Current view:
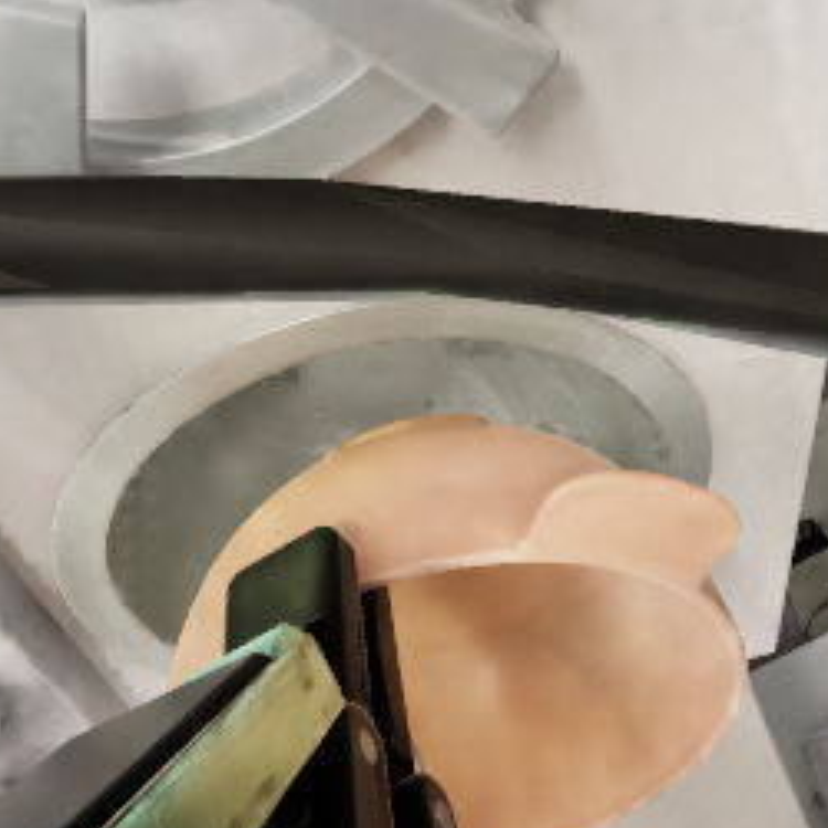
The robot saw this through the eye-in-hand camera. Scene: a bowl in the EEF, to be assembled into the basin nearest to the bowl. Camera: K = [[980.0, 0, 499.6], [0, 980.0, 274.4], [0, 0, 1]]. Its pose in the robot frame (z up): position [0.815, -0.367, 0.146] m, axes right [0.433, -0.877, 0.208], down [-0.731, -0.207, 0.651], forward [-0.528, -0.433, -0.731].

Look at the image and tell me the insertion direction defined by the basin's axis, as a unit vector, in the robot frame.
[0.00, 0.00, -1.00]

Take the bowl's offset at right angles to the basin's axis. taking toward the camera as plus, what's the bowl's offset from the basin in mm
+12 mm

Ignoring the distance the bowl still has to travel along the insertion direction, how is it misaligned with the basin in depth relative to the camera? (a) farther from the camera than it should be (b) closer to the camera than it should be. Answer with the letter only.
b

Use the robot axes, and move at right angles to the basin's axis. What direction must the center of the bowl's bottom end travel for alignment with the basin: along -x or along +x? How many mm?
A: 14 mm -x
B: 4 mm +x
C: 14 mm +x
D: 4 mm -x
A

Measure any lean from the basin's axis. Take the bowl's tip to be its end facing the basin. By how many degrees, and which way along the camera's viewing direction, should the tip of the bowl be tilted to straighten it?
4° toward the camera

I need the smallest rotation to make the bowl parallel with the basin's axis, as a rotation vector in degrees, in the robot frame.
[3, -3, 0]

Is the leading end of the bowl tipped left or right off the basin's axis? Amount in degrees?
1° right

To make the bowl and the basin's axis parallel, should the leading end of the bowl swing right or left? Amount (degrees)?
1° left

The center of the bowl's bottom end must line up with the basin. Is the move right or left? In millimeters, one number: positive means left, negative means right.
+7

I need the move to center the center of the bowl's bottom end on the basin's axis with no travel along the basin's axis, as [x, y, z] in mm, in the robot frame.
[-13.9, 0.9, 0.0]

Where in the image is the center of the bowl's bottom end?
[433, 521]

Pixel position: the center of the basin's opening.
[405, 536]

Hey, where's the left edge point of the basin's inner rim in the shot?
[121, 595]

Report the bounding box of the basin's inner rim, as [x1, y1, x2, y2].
[109, 340, 667, 676]

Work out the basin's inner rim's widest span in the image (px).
567

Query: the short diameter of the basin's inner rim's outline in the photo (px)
325

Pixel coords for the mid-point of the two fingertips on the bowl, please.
[312, 578]

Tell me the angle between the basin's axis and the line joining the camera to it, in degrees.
56

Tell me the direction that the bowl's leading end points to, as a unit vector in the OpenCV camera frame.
[-0.18, -0.60, 0.78]

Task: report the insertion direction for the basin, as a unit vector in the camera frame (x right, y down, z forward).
[-0.21, -0.65, 0.73]

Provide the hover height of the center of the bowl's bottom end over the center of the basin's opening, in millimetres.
5

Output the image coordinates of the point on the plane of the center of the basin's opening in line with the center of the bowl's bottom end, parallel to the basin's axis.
[429, 503]
